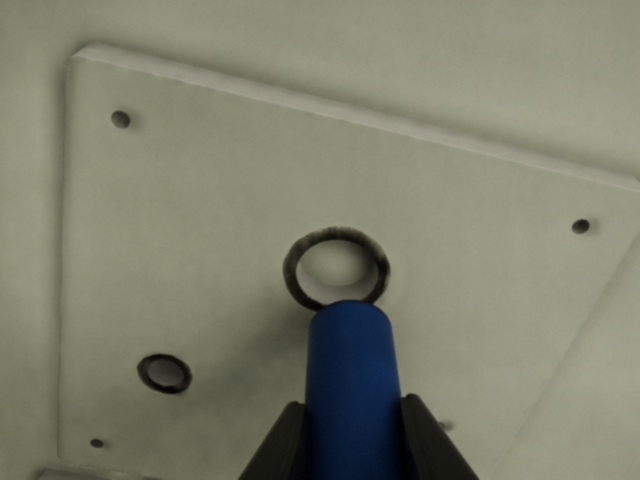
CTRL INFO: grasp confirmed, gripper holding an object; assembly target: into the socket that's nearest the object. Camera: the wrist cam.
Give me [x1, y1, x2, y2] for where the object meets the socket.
[170, 160, 490, 480]
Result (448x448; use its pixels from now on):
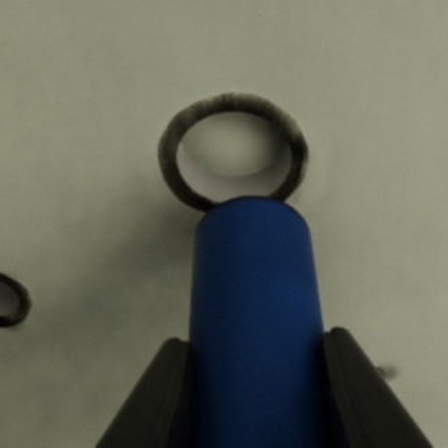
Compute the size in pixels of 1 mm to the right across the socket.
6.7
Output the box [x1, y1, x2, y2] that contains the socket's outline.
[176, 111, 292, 206]
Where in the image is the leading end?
[252, 240]
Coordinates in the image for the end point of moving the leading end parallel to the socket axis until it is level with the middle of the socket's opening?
[249, 169]
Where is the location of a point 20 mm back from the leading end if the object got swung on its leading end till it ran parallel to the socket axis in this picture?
[255, 356]
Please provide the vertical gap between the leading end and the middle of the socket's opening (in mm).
16.4
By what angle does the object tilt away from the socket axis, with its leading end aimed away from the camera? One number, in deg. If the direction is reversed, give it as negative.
+1.1
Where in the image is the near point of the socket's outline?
[232, 111]
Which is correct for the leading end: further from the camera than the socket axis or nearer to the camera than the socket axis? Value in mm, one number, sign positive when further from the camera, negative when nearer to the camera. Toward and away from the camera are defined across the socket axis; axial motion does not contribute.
+1.5
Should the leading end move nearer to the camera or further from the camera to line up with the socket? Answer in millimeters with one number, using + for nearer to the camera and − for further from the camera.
+1.5
